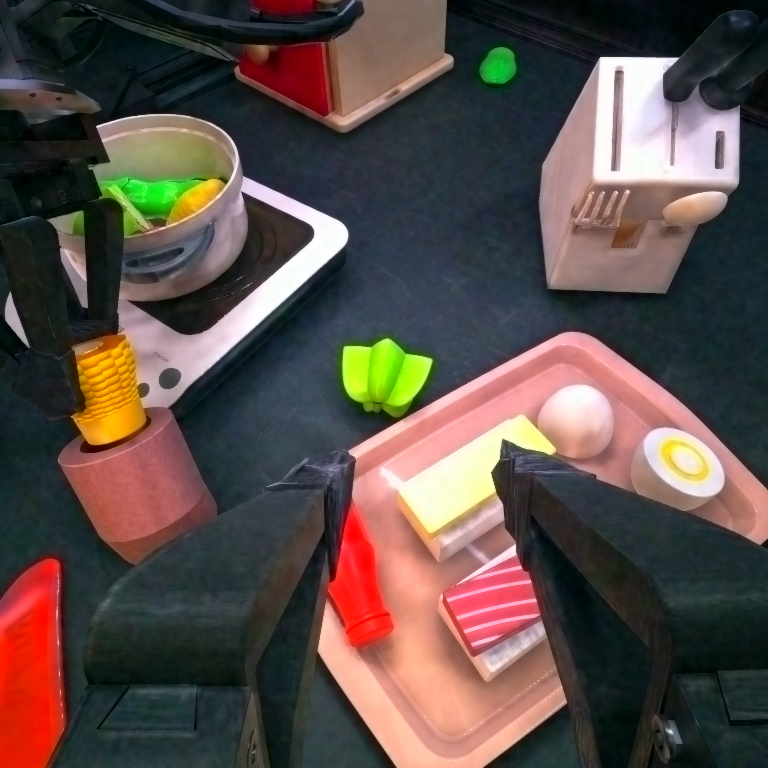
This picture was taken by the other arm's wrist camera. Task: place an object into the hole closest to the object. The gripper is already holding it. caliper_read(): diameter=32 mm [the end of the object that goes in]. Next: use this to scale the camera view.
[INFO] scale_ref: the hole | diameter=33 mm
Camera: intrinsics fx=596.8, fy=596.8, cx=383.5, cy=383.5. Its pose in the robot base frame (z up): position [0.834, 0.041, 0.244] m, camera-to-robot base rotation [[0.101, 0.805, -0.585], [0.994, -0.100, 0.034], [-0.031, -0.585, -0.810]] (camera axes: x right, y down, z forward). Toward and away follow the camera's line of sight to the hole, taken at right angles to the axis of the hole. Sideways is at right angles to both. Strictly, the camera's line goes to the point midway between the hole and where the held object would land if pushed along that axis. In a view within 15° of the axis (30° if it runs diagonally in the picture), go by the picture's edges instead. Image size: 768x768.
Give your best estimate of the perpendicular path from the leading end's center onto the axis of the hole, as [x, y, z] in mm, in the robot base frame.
[-4.0, -4.0, -3.3]
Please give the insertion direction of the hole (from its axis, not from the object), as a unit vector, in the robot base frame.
[0.52, 0.18, -0.84]
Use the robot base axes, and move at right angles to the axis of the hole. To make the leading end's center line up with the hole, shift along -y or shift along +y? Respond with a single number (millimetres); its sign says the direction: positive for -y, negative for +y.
4
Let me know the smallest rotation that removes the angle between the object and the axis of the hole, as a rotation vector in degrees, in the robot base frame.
[1, 0, 1]
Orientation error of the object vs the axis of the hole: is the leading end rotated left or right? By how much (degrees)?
Left, 1 degree
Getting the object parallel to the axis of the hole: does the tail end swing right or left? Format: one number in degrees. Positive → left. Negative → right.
1
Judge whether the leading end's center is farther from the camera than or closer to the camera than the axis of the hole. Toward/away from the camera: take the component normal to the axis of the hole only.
Closer
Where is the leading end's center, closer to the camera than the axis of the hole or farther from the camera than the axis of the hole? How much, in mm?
Closer, 6 mm
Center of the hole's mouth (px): (116, 433)
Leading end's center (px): (118, 430)
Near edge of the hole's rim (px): (121, 444)
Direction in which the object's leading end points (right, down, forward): [0.24, 0.90, 0.38]
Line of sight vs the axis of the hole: 72 degrees
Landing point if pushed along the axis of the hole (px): (120, 436)
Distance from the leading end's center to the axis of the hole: 7 mm
